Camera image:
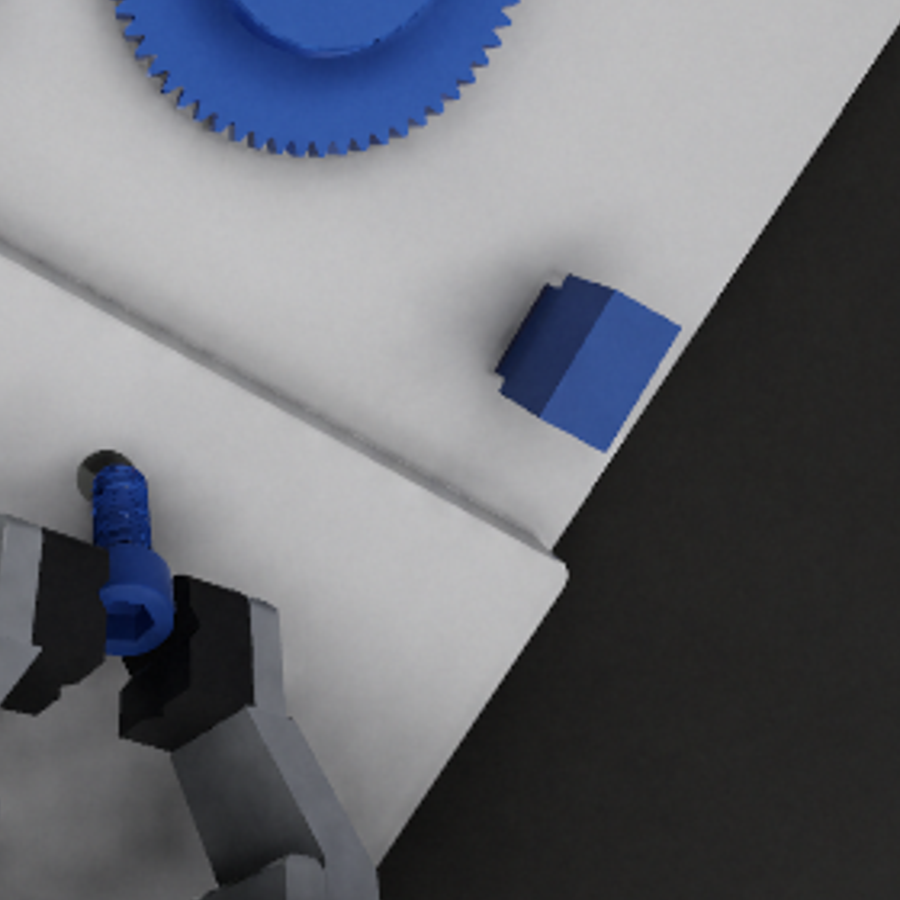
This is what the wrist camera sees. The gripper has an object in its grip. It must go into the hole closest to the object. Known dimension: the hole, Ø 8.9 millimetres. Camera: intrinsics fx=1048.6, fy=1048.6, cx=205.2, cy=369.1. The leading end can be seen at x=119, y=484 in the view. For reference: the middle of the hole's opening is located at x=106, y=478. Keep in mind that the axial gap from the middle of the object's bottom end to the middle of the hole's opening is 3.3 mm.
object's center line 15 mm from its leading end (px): x=122, y=551
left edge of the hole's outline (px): x=76, y=478
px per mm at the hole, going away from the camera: 6.2
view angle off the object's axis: 38.3°
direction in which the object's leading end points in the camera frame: [-0.09, -0.53, 0.84]
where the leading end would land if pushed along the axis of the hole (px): x=119, y=477

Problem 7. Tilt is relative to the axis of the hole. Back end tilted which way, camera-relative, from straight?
Away from the camera.

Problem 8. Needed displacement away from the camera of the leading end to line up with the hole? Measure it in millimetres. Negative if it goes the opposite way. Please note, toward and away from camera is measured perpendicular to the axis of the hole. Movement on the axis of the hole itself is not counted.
0.2
